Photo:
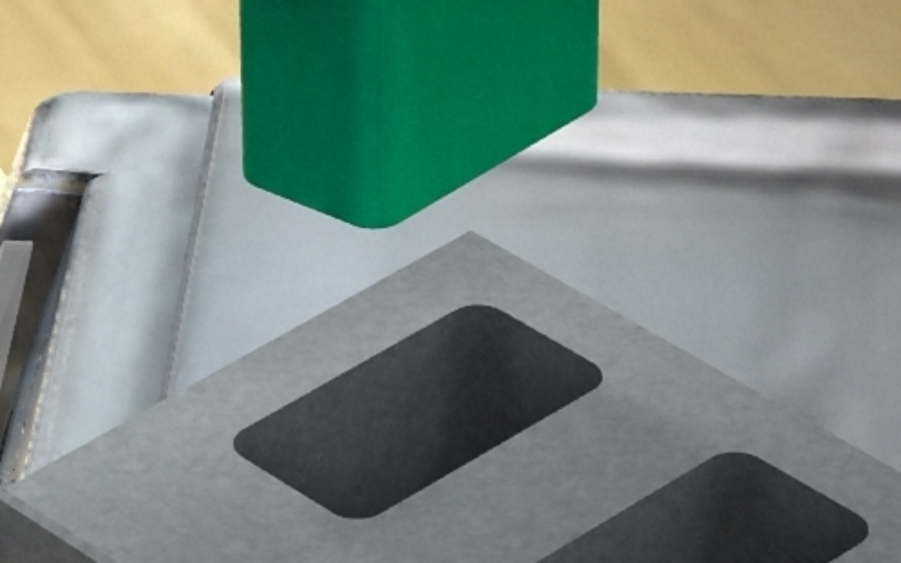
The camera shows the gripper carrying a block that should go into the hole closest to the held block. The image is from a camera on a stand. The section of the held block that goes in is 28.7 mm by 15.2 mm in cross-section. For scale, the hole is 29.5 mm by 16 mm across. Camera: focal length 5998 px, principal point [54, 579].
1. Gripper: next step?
Swing the block's upper end 5° toward the camera, pivoting on its bottom. Roll it 6° clockwise, as seen from its upper end. Then guide it straight in.
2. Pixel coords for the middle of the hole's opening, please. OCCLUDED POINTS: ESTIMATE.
[418, 409]
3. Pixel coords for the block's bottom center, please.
[421, 140]
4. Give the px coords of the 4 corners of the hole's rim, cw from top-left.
[219, 442], [478, 297], [616, 376], [356, 527]
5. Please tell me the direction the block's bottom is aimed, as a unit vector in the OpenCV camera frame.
[0.03, 0.85, 0.53]
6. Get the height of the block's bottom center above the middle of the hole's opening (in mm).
26.1
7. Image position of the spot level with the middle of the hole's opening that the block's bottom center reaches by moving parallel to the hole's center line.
[420, 409]
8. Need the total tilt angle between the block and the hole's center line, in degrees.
5
